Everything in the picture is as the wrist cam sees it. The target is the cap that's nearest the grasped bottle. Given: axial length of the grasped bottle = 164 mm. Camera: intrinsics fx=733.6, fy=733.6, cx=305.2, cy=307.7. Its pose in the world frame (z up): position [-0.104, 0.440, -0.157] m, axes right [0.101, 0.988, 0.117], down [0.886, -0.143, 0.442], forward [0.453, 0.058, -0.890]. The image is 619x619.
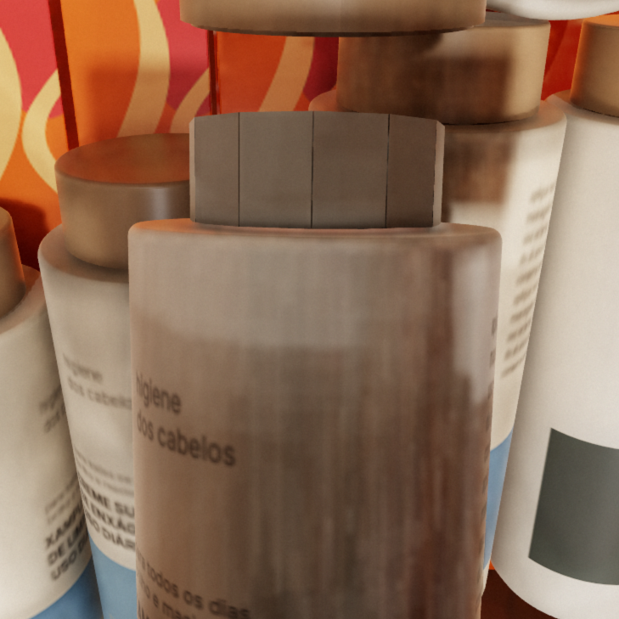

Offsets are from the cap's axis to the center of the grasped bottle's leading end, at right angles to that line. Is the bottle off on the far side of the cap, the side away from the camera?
No

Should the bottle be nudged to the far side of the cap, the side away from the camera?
Yes

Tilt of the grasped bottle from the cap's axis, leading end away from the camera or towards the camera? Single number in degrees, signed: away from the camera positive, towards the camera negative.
+16

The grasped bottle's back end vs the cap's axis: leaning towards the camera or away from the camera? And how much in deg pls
Towards, 16°

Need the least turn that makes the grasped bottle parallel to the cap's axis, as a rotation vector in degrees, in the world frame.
[2, 16, 3]

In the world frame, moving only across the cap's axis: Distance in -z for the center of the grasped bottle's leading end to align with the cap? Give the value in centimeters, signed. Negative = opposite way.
+0.4

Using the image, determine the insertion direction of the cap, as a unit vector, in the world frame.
[-0.99, 0.11, -0.01]

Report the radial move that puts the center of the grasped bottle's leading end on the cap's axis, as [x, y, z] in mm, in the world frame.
[0.3, 2.7, -4.0]
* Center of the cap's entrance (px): (331, 22)
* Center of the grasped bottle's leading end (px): (316, 123)
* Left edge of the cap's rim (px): (196, 21)
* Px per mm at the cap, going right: 6.5
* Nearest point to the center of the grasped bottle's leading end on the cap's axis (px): (330, 118)
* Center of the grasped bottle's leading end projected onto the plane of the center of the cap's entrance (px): (317, 25)
